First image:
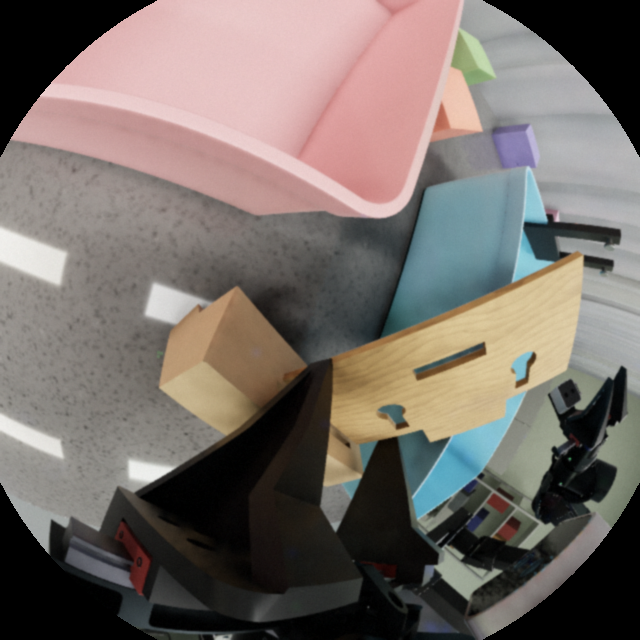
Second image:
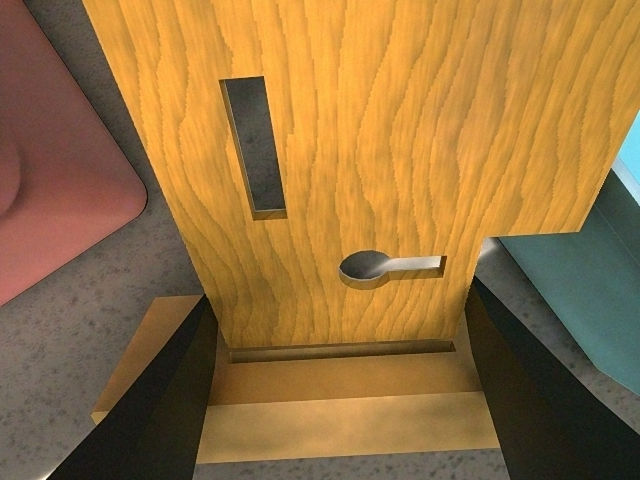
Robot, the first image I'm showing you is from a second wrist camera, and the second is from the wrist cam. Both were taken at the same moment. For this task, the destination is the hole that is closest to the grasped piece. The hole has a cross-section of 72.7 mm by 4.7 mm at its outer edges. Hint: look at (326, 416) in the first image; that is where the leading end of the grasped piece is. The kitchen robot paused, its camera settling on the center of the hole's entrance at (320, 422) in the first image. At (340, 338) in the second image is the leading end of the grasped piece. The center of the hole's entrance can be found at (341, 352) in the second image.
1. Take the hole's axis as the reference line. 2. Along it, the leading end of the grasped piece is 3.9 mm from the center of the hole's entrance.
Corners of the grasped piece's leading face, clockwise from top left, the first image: (284, 373), (356, 439), (356, 444), (282, 380)
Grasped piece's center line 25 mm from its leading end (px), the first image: (371, 405)
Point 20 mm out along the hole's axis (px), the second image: (339, 304)
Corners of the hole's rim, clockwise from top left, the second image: (229, 352), (452, 340), (457, 351), (226, 364)
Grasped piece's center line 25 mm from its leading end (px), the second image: (336, 285)
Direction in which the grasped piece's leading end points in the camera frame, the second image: [0.08, 0.76, 0.65]
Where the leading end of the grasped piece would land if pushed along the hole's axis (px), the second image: (340, 346)
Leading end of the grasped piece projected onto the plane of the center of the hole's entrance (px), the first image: (319, 418)
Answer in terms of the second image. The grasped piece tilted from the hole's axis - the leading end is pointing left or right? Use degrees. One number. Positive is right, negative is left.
1
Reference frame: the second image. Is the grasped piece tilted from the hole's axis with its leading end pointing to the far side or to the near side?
Far side
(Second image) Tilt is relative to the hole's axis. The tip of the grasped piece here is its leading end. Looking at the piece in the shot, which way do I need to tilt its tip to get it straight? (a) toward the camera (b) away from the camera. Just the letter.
a
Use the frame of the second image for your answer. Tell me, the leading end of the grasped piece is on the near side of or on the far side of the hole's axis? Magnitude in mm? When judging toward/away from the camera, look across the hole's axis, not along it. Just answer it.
2.2 mm to the far side
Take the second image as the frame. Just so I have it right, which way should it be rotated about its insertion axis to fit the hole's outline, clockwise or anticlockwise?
Anticlockwise
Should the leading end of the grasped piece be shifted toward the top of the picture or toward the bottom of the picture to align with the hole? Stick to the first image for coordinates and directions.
Down
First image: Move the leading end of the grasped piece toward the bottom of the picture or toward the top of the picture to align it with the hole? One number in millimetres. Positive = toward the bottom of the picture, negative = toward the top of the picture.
1.8
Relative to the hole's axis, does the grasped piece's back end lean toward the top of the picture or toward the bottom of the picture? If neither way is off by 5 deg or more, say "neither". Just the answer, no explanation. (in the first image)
Down
